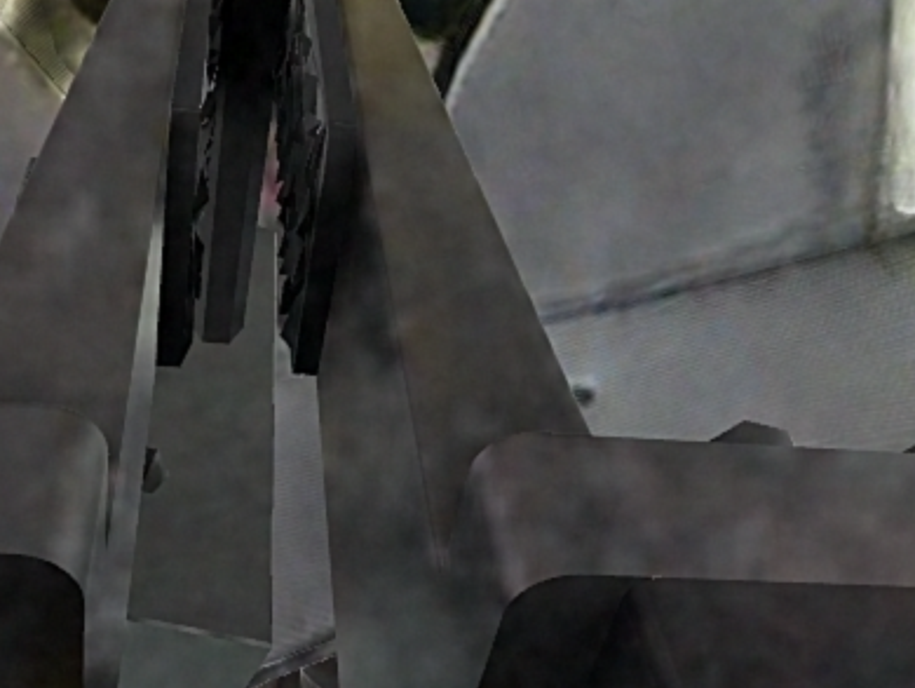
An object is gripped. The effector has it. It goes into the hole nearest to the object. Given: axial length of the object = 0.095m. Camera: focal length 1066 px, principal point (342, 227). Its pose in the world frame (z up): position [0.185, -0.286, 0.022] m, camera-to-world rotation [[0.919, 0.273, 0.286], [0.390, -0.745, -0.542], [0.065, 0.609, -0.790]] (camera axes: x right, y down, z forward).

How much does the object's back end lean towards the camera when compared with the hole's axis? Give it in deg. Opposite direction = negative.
11
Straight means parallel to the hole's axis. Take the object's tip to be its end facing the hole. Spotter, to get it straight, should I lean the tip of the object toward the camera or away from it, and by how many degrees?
Toward the camera, 11°
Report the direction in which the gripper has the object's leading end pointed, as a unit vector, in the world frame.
[0.25, -0.96, -0.13]
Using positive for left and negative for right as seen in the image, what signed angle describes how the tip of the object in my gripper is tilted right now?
-12°
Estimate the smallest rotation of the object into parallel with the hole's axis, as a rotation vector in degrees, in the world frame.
[-8, 0, -15]
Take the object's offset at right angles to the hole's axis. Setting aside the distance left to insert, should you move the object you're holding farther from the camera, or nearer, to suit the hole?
Nearer
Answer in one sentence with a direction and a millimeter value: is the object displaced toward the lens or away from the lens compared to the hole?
It is displaced 2.6 mm away from the lens.
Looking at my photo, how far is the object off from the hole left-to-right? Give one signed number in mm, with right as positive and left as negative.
+1.6 mm
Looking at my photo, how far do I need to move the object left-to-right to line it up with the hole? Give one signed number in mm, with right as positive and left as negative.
-1.6 mm
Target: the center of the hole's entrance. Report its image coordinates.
(139, 467)
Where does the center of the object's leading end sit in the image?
(216, 326)
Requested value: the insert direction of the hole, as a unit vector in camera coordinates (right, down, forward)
[-0.39, 0.74, 0.54]
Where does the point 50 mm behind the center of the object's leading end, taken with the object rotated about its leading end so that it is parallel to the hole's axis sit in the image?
(350, 42)
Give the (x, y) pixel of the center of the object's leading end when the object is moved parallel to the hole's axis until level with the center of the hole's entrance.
(154, 460)
